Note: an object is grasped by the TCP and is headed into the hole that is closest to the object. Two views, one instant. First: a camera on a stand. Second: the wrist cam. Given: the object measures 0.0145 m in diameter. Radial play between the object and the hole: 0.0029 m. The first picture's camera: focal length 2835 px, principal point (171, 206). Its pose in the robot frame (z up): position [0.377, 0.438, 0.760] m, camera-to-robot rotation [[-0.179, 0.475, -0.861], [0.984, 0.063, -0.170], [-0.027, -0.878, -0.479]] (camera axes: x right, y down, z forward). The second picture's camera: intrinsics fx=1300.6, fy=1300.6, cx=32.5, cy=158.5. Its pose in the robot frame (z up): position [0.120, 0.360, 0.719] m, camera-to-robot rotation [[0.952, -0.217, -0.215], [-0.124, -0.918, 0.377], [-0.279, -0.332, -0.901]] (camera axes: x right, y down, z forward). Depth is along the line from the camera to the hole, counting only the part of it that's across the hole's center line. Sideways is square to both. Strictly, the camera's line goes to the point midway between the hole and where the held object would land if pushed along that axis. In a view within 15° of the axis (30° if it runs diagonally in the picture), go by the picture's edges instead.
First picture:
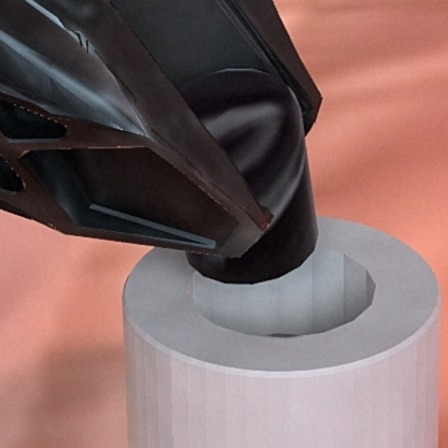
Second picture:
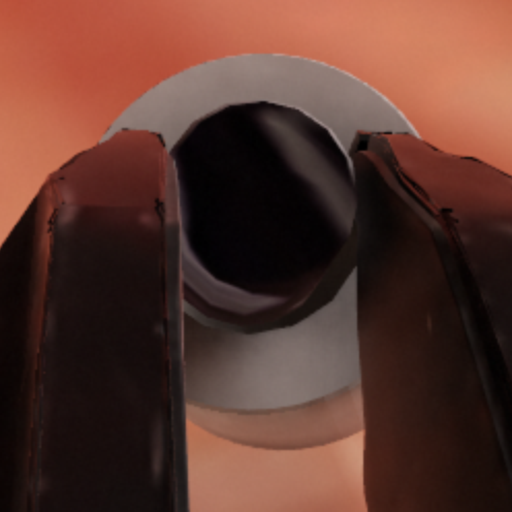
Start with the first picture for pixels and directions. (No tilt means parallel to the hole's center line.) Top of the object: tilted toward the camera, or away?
Toward
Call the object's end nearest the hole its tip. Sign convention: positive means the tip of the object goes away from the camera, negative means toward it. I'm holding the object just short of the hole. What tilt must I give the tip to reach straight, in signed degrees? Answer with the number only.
-10.0
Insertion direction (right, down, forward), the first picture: [0.03, 0.88, 0.48]
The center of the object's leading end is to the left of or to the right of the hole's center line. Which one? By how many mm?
Left, 3.2 mm
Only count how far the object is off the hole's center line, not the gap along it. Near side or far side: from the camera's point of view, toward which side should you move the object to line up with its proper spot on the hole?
Near side
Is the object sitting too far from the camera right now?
Yes
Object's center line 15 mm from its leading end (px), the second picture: (256, 198)
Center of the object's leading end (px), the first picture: (251, 240)
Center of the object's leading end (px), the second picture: (243, 242)
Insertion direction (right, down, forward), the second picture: [0.28, 0.33, 0.90]
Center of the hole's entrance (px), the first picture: (281, 288)
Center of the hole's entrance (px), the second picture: (249, 223)
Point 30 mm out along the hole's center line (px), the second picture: (195, 104)
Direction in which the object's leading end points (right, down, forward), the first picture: [0.14, 0.78, 0.62]
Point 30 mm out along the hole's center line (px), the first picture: (278, 41)
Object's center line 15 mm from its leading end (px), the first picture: (233, 132)
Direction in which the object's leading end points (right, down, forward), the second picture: [0.08, 0.29, 0.95]
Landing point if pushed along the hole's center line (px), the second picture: (251, 259)
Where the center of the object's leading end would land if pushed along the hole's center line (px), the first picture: (251, 284)
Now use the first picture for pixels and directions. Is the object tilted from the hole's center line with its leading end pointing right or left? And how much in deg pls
Right, 6.3°
